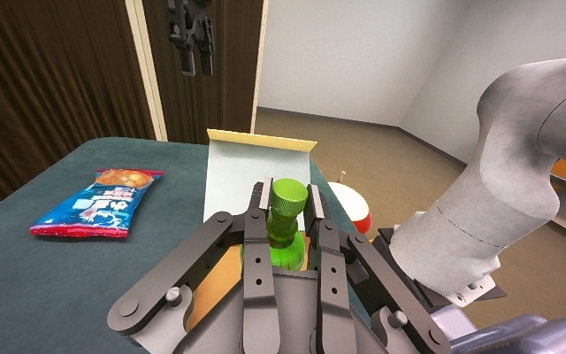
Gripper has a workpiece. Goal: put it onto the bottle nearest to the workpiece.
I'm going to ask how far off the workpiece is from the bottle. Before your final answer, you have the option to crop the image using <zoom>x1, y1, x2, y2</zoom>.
<zoom>250, 150, 350, 250</zoom>
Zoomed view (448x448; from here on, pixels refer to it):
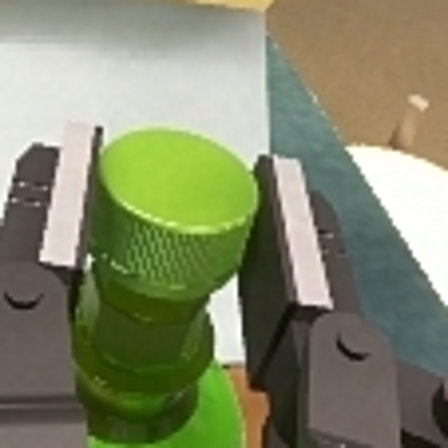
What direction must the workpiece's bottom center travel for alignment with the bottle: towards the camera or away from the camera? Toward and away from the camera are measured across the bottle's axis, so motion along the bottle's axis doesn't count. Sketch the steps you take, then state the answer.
Bottom at (161, 239), bottle at (151, 279)
Gap along the axis ≈ 12.6 mm
Pushed straight on, it lands at (148, 285)
Its miss has a component of 6.4 px towards the camera
Scale that way ≈ 3.69 px/mm
Offset = 6.4 / 3.69 = 1.7 mm
Answer: Away
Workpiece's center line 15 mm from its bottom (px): (178, 177)
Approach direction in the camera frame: [-0.20, 0.80, 0.57]
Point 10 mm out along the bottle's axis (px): (162, 243)
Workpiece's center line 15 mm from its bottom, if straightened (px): (179, 178)
